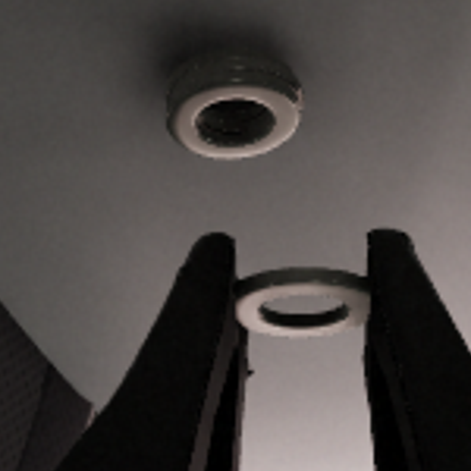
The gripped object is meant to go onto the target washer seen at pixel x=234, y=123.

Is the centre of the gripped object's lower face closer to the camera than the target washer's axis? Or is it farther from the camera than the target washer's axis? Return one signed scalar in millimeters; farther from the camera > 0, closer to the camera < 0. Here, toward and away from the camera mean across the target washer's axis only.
+2.1

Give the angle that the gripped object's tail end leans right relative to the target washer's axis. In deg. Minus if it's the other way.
-6

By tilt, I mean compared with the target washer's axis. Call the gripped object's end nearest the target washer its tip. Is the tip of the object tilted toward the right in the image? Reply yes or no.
yes

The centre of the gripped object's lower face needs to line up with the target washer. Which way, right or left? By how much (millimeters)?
6.2 mm left

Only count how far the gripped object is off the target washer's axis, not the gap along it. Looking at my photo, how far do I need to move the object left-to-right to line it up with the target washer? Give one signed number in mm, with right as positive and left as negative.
-6.2 mm

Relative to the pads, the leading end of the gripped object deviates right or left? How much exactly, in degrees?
Unclear from this view: probably between 8 degrees left and 38 degrees right. I'd look again from closer, or from another side.
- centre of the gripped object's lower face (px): (302, 298)
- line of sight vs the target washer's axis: 54 degrees
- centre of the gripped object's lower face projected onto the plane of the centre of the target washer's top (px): (277, 127)
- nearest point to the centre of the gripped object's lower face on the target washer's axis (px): (252, 297)
